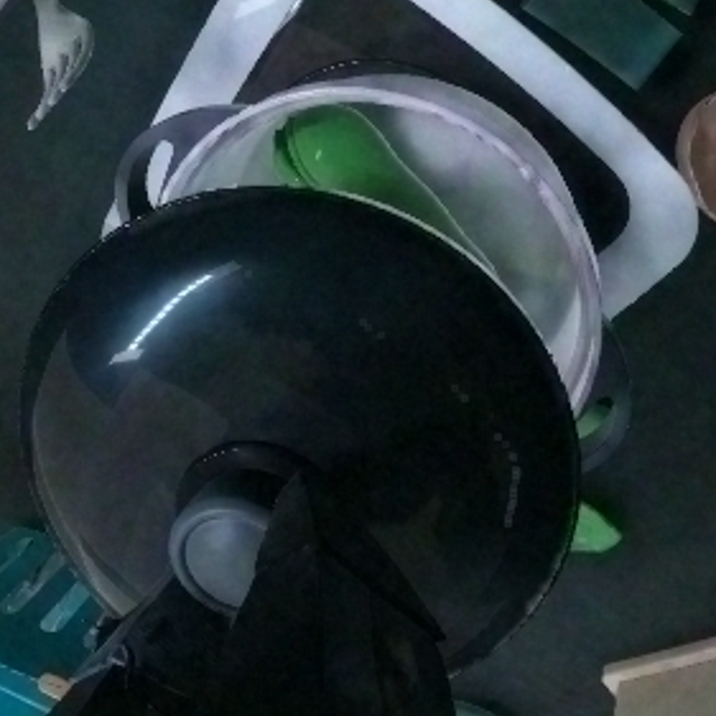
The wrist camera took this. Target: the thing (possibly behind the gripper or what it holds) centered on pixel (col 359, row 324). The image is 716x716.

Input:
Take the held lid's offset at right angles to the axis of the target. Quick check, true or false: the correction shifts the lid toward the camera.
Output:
True
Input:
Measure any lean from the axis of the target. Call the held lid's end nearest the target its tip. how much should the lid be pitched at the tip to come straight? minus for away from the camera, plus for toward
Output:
+15°
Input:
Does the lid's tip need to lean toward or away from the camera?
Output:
It needs to lean toward the camera.
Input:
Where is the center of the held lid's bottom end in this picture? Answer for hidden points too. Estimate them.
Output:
(281, 479)
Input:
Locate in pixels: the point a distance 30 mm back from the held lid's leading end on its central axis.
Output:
(235, 568)
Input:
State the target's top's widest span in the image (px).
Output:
471 px
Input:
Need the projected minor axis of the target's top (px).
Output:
392 px
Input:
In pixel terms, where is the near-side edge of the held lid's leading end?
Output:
(423, 221)
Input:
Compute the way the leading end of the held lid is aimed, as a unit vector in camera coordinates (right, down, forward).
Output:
[0.29, -0.52, 0.80]
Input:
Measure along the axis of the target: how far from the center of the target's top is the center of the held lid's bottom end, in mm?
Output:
47.9 mm
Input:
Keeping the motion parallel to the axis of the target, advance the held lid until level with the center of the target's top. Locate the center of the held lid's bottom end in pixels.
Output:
(350, 353)
